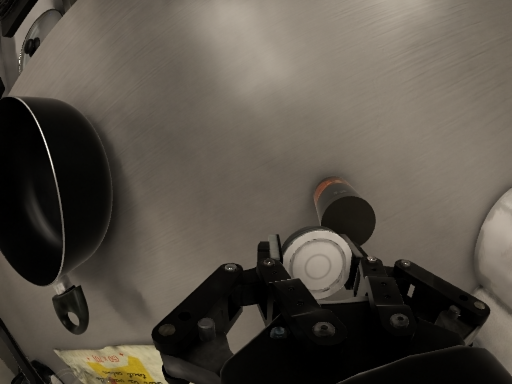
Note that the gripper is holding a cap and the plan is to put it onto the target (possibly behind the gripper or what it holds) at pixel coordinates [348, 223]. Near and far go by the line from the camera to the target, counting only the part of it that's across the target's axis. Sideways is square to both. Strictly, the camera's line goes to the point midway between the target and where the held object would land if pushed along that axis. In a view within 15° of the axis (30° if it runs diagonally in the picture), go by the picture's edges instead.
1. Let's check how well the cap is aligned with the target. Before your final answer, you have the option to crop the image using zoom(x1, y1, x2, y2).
zoom(200, 134, 450, 384)
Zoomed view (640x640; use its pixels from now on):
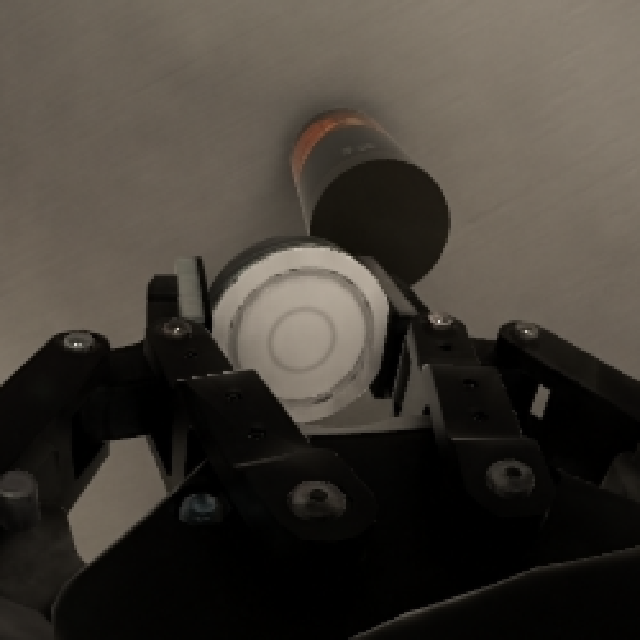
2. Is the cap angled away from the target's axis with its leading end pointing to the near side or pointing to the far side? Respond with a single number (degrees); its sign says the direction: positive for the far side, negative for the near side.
4
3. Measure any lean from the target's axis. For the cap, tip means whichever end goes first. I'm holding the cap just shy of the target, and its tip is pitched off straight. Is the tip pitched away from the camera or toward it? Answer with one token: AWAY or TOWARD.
AWAY
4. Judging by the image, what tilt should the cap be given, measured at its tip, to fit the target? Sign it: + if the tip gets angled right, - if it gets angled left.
12°
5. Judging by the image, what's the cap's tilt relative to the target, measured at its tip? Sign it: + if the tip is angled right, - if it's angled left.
-12°
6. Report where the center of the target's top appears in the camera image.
(381,230)
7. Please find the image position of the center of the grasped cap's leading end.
(289,320)
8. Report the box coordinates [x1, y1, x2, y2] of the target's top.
[310, 159, 449, 295]
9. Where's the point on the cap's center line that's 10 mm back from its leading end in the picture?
(299,335)
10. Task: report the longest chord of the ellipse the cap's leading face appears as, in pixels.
177
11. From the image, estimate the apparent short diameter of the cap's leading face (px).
158
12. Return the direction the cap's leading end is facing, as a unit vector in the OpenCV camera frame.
[-0.01, -0.09, 1.00]
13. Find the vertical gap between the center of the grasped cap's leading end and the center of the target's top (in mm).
36
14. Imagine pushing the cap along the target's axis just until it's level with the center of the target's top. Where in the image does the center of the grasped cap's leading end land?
(282,260)
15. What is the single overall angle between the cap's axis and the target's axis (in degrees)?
12
